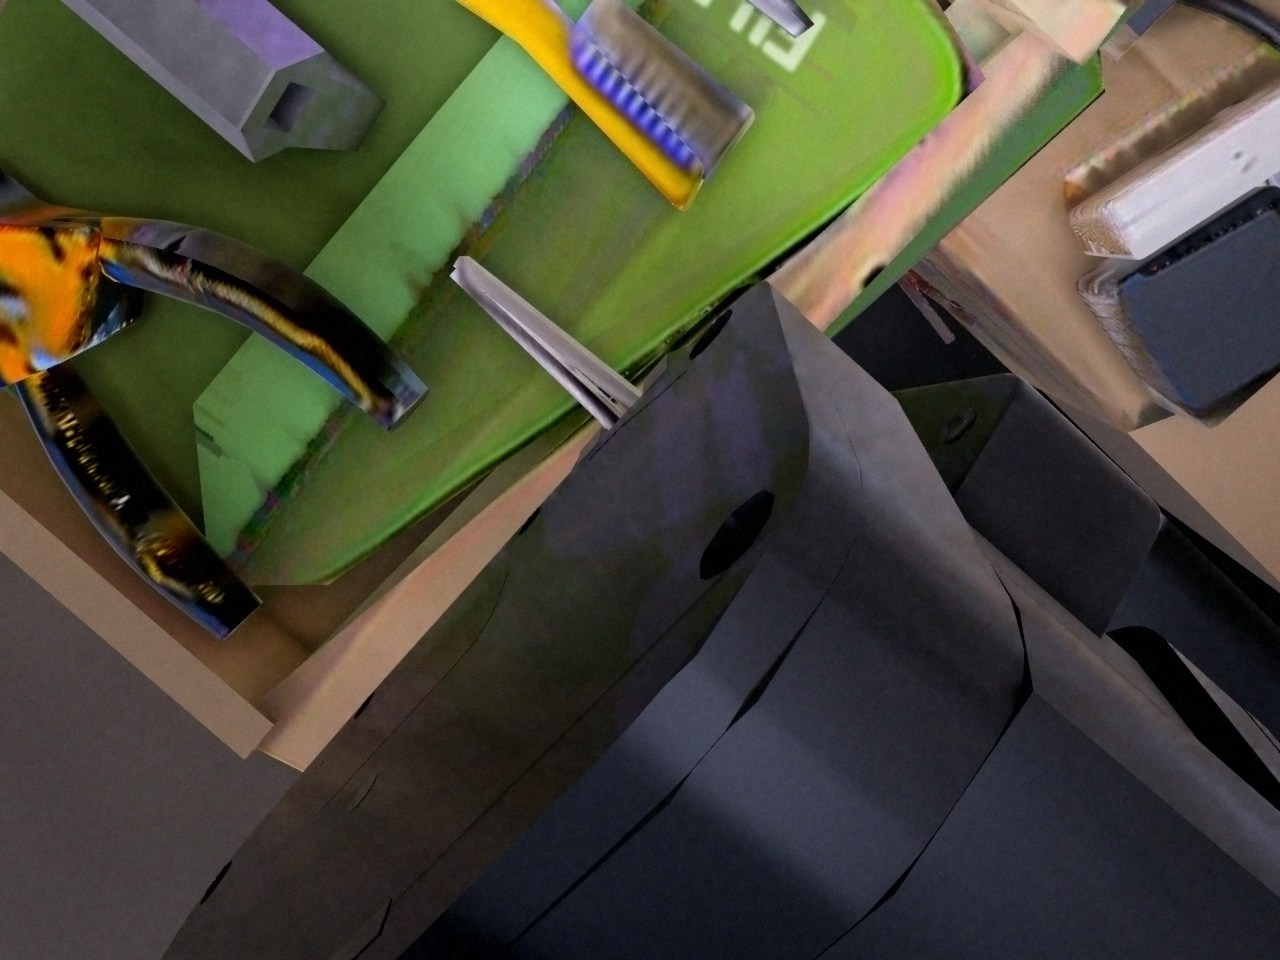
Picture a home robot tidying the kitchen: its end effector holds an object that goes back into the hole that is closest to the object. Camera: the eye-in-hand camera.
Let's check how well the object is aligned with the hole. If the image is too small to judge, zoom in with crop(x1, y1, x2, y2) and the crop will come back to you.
crop(140, 0, 650, 510)
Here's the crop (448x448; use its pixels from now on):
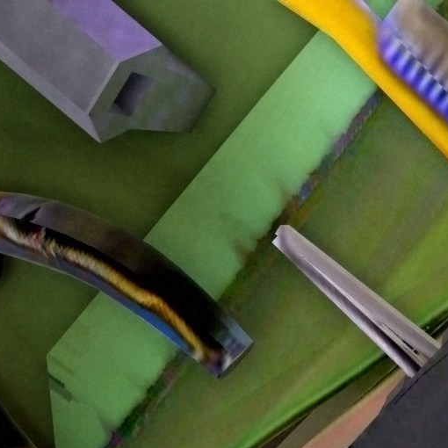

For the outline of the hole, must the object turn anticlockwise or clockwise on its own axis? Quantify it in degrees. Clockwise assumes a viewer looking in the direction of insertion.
4 deg anticlockwise

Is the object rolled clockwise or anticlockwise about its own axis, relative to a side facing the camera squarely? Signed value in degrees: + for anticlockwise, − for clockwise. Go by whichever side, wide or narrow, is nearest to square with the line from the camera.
11

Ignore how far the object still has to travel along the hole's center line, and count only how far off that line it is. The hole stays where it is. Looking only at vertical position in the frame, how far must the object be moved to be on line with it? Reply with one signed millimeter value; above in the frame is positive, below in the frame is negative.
+1.7 mm

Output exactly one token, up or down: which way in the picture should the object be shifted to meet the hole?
up

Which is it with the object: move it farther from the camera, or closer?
Move it closer to the camera, 9.6 mm.

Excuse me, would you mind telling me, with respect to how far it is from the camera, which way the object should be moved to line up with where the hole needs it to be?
Nearer the camera

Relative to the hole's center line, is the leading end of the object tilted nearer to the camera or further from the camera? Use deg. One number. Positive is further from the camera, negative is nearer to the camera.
-1

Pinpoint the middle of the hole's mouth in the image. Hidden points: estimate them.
(131, 95)

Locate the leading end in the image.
(279, 232)

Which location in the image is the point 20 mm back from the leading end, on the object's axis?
(357, 299)

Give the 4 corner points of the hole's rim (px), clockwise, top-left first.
(131, 71), (154, 78), (130, 116), (107, 112)

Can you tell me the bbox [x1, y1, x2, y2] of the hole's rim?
[107, 71, 154, 116]

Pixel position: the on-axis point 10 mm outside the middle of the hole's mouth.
(173, 130)

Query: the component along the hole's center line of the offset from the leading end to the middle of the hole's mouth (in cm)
3.44

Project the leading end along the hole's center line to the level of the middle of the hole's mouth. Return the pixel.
(143, 117)

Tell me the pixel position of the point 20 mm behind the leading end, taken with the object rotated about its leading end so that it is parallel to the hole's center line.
(357, 298)

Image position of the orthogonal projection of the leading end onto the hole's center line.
(275, 216)
